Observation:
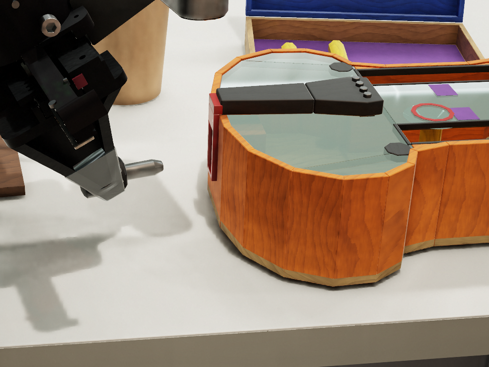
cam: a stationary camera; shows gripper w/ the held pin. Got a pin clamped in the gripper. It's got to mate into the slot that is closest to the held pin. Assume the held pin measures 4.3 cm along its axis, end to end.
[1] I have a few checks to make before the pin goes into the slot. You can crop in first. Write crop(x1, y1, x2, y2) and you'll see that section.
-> crop(70, 70, 230, 230)
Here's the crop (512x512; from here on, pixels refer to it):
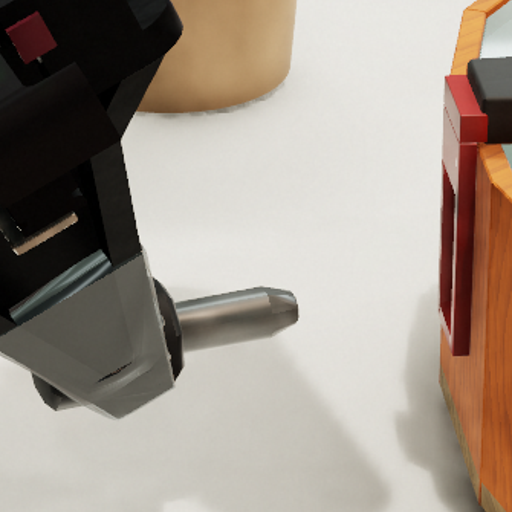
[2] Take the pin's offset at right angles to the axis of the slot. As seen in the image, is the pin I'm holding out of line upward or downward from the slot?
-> downward
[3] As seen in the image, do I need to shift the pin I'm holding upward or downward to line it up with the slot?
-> upward
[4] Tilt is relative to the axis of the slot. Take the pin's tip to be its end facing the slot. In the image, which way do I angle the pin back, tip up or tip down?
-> Tip down
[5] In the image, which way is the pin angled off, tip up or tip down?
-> Tip up
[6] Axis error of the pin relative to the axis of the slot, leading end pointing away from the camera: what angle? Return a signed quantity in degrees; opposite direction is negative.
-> 10.0
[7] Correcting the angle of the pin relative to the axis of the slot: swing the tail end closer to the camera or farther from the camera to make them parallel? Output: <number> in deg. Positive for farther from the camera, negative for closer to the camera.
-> 10.0
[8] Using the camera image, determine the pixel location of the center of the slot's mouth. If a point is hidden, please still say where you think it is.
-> [447, 249]
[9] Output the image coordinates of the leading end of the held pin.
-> [294, 306]
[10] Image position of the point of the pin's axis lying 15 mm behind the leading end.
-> [206, 323]
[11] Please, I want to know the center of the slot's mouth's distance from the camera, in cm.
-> 54.1 cm
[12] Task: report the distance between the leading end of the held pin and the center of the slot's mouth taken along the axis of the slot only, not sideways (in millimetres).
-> 26
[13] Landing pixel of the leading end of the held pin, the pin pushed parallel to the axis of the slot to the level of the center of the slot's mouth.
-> [450, 297]
